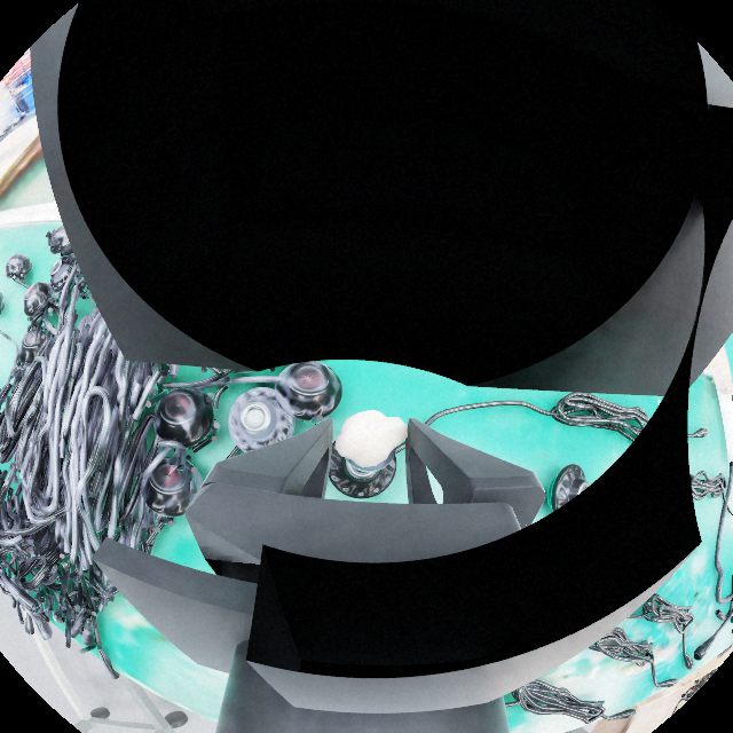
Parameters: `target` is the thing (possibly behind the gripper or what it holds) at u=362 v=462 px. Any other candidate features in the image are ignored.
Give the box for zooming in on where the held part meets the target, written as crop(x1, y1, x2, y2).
crop(320, 370, 440, 490)
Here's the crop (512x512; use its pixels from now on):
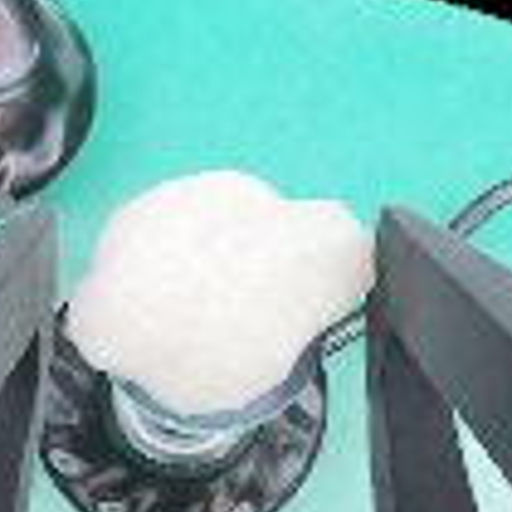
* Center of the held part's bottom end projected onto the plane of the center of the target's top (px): (193, 344)
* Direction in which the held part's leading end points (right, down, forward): [-0.02, 0.41, 0.91]
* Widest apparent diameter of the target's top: 148 px
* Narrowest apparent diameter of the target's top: 144 px
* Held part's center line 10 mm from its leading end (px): (213, 302)
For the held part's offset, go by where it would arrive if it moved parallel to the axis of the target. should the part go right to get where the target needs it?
no
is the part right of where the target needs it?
yes
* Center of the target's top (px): (184, 394)
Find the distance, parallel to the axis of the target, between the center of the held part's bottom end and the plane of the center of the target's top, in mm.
Hard to tell when looking along the axis: roughly 20 to 39 mm. A look from the side would settle it.
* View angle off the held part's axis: 10°
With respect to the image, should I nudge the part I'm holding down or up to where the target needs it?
down
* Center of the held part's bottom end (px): (210, 320)
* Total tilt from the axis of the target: 5°
